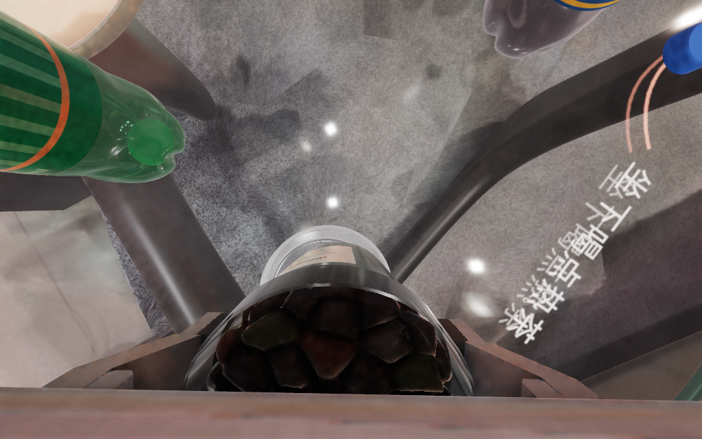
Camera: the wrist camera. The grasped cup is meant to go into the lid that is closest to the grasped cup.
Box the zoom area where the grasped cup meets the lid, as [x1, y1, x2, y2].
[160, 119, 480, 439]
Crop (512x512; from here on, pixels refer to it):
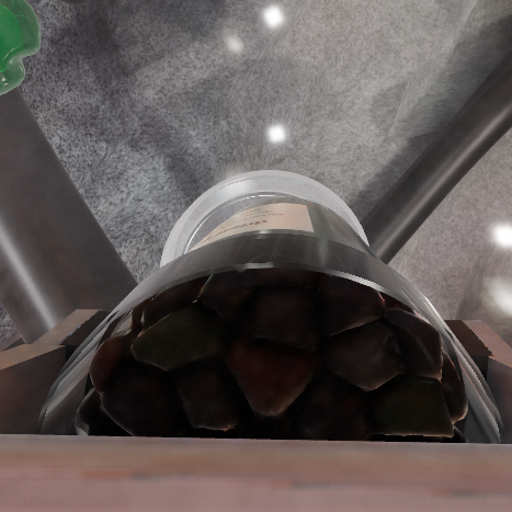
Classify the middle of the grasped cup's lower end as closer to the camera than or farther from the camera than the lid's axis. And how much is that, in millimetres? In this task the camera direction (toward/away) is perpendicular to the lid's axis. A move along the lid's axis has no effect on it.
closer, 4.6 mm
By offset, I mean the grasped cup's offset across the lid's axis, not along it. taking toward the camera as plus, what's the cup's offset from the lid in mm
+4.6 mm
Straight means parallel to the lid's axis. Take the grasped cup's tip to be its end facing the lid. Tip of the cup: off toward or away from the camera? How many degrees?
Toward, 4°
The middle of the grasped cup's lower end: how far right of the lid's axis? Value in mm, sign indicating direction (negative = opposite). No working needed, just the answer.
5.6
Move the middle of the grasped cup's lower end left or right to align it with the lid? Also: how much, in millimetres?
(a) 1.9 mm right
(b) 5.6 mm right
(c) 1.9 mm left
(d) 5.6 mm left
d
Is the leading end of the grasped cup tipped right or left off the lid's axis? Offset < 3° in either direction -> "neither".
neither
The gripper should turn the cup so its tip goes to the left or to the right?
So the tip goes to the right.
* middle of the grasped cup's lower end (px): (286, 276)
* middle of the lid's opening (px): (266, 283)
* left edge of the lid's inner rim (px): (173, 266)
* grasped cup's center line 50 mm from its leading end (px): (278, 397)
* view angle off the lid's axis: 22°
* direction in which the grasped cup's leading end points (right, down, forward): [-0.02, -0.14, 0.99]
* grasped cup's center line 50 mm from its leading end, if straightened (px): (273, 377)
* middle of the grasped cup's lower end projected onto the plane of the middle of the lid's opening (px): (286, 273)
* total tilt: 4°
